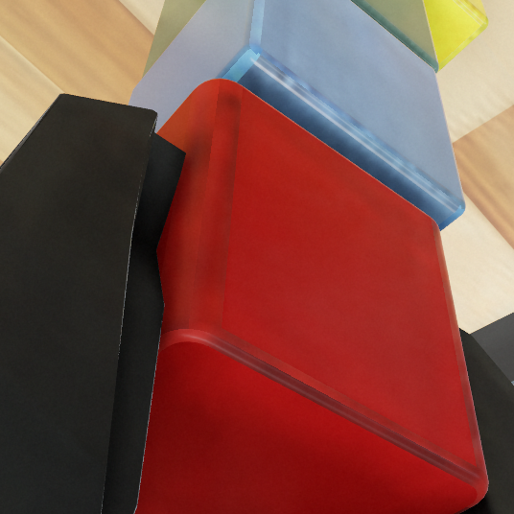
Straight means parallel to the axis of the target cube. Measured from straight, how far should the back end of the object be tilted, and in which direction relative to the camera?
2°, toward the camera

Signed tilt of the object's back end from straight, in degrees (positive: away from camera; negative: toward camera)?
+2°

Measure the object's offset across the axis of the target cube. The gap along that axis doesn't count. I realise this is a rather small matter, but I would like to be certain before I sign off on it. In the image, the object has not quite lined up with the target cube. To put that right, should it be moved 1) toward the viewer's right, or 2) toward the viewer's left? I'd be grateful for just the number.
1
